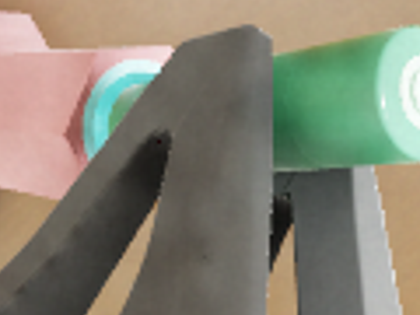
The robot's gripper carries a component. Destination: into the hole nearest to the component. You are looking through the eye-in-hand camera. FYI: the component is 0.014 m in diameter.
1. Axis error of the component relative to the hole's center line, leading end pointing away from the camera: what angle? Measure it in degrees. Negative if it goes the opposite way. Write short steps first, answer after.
Leading end at (145, 131)
30 mm back along its center line: (292, 111)
If it were straight, that would be at (293, 145)
The difference has a component of 2.8 px nearer to the camera
At about 6.11 px/mm, that's 2.8 / 6.11 = 0.5 mm
Its tail end leans asin(0.5 / 30) = 1° that way, so its leading end points further from the camera
Final answer: 1
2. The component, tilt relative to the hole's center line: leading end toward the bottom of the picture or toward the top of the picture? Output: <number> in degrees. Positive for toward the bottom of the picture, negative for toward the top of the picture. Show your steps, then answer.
Leading end at (145, 131)
30 mm back along its center line: (292, 111)
If it were straight, that would be at (293, 145)
The difference has a component of 33.6 px toward the top of the picture
At about 8.47 px/mm, that's 33.6 / 8.47 = 4.0 mm
Its tail end leans asin(4.0 / 30) = 8° that way, so its leading end points toward the bottom of the picture
Final answer: 8
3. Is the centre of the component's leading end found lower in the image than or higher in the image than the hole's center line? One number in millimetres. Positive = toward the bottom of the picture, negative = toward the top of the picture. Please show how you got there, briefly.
Leading end at (145, 131), hole at (139, 126)
Gap along the axis ≈ 5.1 mm
Pushed straight in, it lands at (125, 130)
Its miss has a component of 4.4 px toward the bottom of the picture
Scale that way ≈ 6.7 px/mm
Offset = 4.4 / 6.7 = 0.7 mm
Final answer: 0.7
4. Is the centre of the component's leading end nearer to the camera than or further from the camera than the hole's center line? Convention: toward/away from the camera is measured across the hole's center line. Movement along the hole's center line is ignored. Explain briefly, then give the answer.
Leading end at (145, 131), hole at (139, 126)
Gap along the axis ≈ 5.1 mm
Pushed straight in, it lands at (125, 130)
Its miss has a component of 13.8 px nearer to the camera
Scale that way ≈ 5.49 px/mm
Offset = 13.8 / 5.49 = 2.5 mm
Final answer: nearer
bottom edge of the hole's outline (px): (135, 182)
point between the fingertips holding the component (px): (271, 64)
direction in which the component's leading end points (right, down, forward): [-0.57, 0.05, 0.82]
